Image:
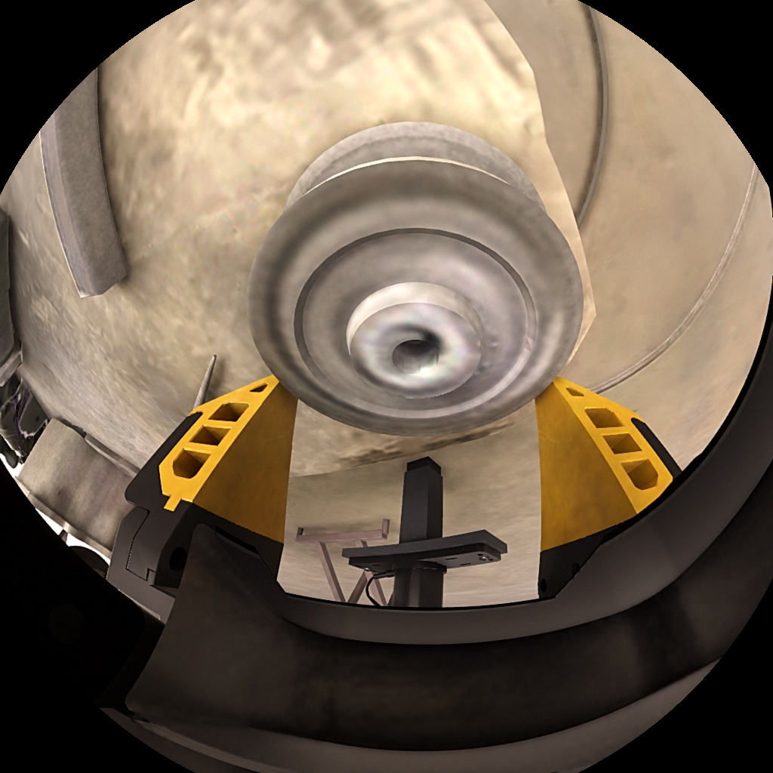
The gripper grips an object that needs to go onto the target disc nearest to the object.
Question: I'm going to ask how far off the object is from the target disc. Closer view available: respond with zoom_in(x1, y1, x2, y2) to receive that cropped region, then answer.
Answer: zoom_in(220, 30, 660, 470)
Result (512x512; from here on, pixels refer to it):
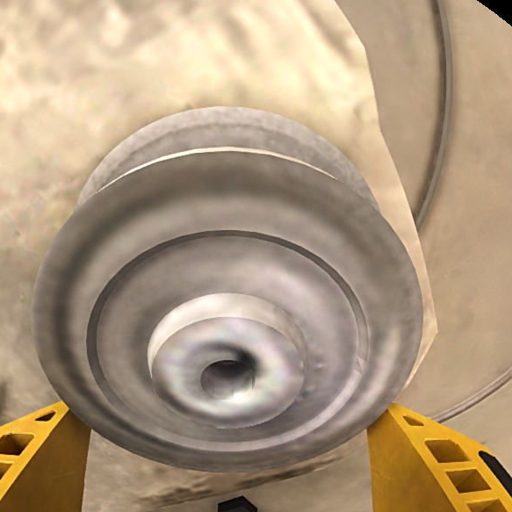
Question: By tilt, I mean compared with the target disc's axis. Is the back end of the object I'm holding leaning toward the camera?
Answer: No.
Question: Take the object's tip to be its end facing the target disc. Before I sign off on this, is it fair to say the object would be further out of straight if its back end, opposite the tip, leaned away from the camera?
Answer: Yes
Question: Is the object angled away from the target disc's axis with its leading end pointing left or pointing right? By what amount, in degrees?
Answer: left, 2 degrees
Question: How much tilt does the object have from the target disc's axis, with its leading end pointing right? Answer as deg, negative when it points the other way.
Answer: -2
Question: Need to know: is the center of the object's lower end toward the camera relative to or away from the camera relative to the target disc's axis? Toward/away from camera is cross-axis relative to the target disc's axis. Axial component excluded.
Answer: away
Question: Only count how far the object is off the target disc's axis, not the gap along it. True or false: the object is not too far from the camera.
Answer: False
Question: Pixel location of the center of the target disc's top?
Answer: [226, 280]
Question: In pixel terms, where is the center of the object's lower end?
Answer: [227, 346]
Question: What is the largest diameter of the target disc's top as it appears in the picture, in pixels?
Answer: 310 px
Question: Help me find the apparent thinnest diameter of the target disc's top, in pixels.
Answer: 281 px
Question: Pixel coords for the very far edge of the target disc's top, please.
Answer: [222, 400]
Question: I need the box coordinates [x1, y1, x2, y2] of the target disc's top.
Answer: [72, 117, 381, 399]
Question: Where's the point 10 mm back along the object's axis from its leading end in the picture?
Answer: [227, 372]
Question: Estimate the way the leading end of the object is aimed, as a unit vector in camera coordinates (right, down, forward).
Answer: [0.07, -0.76, 0.65]
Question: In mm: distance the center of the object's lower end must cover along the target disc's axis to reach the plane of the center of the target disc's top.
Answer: 19.8 mm
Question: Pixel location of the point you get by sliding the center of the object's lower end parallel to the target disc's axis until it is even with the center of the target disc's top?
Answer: [228, 311]
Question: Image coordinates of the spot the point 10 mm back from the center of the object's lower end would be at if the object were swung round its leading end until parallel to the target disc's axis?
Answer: [226, 369]
